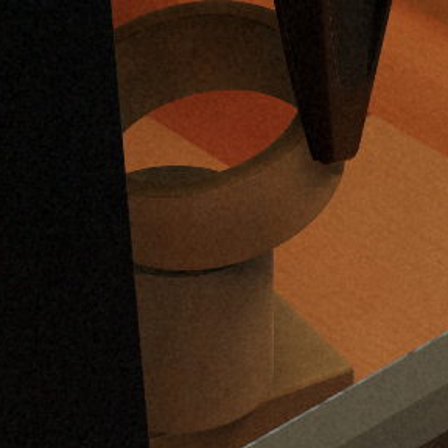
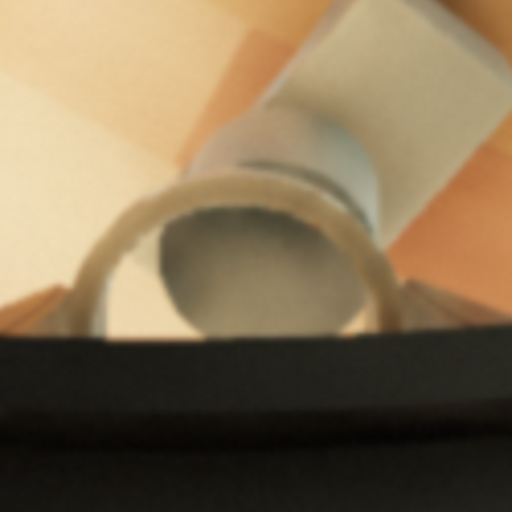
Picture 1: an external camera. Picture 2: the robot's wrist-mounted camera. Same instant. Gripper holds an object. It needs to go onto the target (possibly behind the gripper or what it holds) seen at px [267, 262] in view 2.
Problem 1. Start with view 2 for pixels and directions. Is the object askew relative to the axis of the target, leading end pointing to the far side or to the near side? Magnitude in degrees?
far side, 14.9°

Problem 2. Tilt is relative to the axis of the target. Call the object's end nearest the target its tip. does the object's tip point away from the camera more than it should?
yes

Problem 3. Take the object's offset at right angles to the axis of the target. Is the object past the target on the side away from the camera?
Yes

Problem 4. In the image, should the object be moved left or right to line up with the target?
Right
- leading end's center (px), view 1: [210, 170]
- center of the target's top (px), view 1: [173, 218]
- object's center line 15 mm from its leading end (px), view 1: [189, 96]
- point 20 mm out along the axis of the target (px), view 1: [171, 101]
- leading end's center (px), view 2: [236, 317]
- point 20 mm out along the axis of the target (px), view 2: [252, 323]
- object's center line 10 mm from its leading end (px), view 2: [236, 331]
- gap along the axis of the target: 5 mm
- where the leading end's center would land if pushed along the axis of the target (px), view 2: [240, 301]
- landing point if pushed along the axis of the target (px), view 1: [210, 201]
